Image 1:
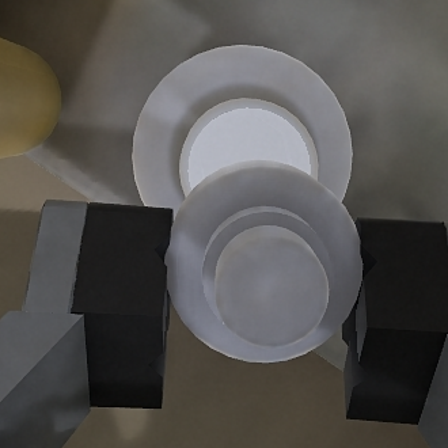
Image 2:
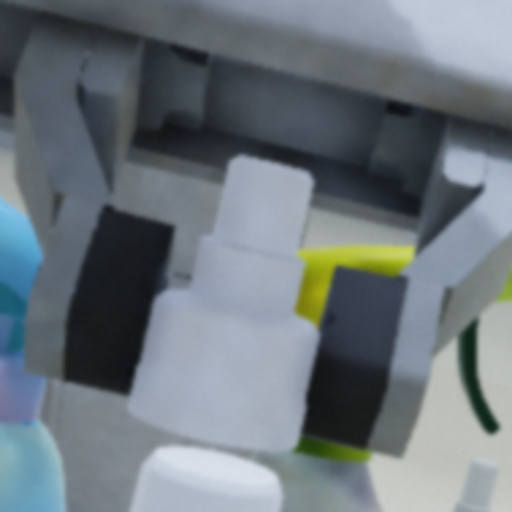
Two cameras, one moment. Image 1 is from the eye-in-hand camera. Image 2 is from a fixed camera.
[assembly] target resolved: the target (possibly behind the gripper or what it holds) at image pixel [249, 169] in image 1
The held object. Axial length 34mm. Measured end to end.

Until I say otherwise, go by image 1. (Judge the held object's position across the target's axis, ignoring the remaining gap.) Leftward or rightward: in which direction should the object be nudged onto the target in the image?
Leftward
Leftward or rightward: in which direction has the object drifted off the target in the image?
Rightward
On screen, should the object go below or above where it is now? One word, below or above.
above
